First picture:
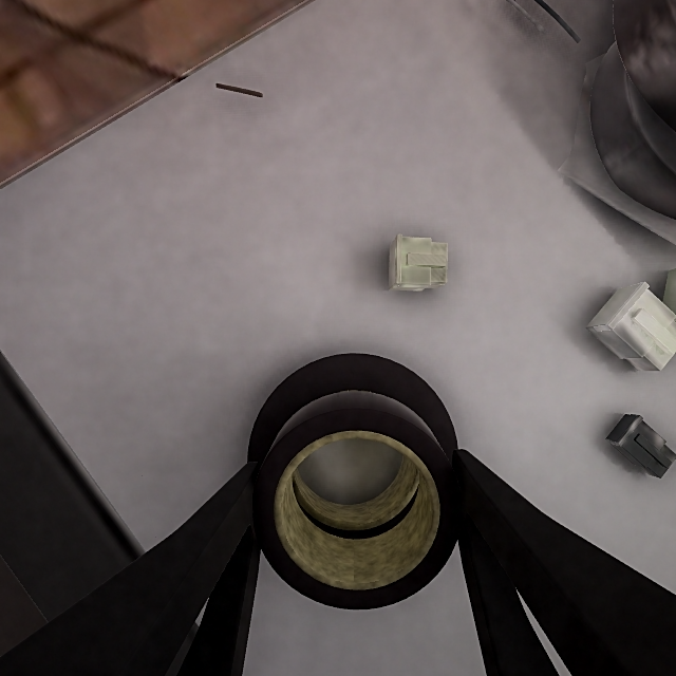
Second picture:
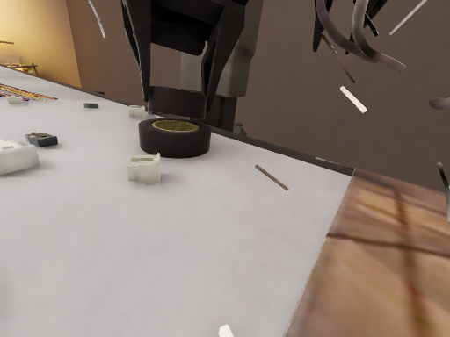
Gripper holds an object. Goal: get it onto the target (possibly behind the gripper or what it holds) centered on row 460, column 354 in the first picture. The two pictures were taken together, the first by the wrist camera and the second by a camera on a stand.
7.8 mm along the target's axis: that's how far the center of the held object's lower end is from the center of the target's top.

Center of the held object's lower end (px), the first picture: (355, 478)
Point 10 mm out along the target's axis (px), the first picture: (358, 467)
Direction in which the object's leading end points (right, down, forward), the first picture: [0.03, -0.10, 0.99]
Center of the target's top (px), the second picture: (176, 125)
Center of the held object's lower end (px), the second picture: (177, 115)
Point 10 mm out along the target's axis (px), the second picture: (176, 113)
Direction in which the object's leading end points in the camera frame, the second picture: [-0.15, 0.96, 0.23]
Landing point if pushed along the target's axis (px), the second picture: (177, 124)
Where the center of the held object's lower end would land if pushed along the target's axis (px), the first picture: (352, 471)
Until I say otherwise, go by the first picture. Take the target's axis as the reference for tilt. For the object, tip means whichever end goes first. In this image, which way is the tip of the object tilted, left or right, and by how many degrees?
Right, 5 degrees
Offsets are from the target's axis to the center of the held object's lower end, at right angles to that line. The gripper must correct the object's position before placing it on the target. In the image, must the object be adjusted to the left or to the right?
To the right
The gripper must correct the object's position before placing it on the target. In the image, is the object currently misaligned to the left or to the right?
To the left
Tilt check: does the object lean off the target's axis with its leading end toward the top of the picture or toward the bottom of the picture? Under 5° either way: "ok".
Up
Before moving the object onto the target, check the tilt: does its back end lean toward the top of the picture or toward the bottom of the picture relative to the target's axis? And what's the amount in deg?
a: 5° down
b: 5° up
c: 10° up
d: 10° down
d
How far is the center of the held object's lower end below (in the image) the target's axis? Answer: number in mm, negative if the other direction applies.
3.2
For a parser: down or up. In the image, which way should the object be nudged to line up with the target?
up
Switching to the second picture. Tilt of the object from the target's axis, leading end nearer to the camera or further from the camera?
Nearer
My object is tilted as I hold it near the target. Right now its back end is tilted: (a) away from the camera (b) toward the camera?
a
